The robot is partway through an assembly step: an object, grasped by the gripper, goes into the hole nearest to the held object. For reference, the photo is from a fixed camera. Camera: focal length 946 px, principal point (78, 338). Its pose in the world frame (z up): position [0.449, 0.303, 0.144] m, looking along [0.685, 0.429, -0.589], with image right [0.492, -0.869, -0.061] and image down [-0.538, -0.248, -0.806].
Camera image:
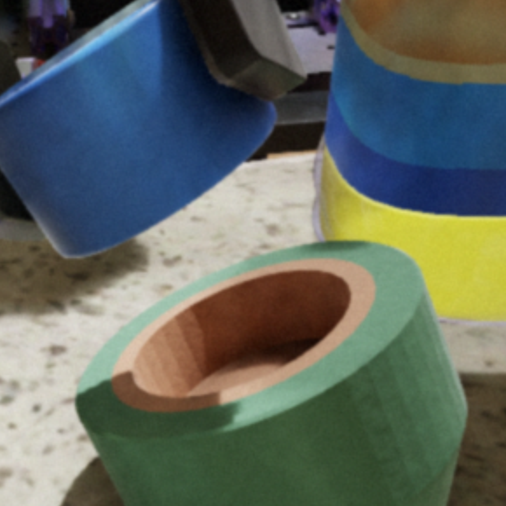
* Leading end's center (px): (167, 187)
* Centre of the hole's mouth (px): (237, 329)
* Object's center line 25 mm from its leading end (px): (83, 53)
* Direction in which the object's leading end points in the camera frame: [0.55, 0.78, 0.29]
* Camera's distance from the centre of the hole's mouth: 17.9 cm
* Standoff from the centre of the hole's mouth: 33.2 mm
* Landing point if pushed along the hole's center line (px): (241, 355)
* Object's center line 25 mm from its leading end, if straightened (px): (103, 42)
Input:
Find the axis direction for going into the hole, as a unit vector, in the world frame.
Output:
[0.00, -0.43, -0.90]
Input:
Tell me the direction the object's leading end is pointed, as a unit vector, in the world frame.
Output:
[0.05, -0.55, -0.84]
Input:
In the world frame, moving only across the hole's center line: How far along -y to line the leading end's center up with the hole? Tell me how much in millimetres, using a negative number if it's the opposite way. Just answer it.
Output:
-4.6
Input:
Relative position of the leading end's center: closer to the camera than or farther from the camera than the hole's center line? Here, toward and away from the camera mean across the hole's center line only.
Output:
Closer
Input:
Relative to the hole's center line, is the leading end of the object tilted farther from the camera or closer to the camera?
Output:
Closer
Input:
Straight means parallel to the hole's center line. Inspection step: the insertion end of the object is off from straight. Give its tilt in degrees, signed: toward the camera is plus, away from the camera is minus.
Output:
2°
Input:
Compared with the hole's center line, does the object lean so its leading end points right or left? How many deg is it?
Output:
Right, 8 degrees
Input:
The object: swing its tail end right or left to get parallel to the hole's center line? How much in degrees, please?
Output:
Right, 8 degrees
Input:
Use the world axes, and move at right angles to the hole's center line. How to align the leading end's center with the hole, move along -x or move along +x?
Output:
+x
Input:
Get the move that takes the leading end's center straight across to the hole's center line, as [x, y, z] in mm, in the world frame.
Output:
[9.7, 4.6, -2.2]
